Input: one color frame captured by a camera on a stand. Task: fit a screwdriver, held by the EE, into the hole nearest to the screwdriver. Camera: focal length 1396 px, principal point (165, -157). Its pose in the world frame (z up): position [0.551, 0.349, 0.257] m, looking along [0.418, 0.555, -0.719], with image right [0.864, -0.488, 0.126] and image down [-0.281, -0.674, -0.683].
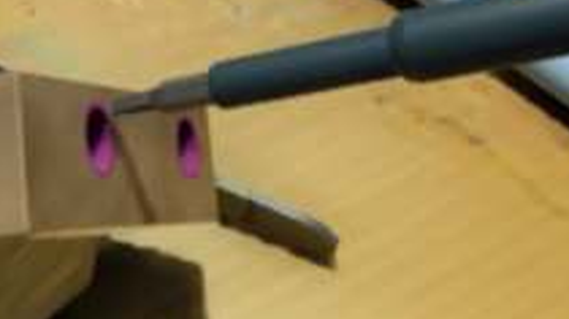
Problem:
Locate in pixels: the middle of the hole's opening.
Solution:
(99, 138)

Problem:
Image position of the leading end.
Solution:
(112, 108)

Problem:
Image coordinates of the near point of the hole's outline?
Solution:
(86, 140)

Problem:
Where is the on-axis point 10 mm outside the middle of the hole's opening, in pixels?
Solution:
(161, 130)

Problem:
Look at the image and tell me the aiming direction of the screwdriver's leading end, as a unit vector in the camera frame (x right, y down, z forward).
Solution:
[-0.90, 0.25, 0.37]

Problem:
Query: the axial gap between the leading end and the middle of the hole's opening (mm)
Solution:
1

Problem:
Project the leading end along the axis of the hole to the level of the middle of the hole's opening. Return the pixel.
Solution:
(104, 109)

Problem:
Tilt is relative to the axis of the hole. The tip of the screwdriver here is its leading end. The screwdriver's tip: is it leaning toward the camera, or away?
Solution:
away

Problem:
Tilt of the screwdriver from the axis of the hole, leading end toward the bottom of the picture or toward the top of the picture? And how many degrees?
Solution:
3° down

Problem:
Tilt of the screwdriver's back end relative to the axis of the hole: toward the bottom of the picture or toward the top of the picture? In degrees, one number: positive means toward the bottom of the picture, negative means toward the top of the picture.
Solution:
-3

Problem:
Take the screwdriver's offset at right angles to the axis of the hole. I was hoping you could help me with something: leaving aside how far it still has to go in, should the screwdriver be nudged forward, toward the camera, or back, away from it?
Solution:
forward

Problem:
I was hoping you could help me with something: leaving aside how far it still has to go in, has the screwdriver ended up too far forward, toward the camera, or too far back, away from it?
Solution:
back

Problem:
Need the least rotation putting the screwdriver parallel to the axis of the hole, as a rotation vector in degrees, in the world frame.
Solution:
[3, 3, 0]

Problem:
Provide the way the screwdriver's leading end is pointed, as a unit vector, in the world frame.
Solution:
[-0.69, 0.47, -0.55]

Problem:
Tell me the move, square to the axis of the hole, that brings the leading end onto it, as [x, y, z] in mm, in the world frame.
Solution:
[-3.1, -4.3, 0.2]
